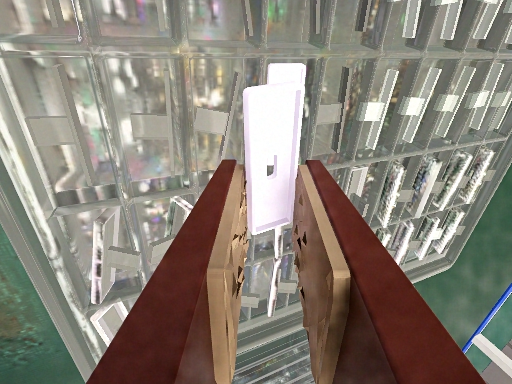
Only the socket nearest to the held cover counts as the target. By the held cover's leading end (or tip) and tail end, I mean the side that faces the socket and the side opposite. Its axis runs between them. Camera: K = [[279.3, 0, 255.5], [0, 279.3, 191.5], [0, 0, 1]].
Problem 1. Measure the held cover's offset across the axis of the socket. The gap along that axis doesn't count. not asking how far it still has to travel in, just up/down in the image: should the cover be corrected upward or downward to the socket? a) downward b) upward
a

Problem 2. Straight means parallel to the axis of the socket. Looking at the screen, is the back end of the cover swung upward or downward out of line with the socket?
downward

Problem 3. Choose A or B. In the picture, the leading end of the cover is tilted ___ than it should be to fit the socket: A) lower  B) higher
B

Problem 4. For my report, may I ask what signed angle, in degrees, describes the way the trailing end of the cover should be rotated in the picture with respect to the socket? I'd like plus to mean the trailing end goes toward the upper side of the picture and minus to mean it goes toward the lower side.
+4°

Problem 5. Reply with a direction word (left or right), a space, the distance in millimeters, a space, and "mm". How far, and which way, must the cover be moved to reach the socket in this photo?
right 1 mm

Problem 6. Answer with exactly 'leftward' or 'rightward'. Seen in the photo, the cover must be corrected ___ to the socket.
rightward

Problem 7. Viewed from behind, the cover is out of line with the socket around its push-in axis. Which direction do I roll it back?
Clockwise
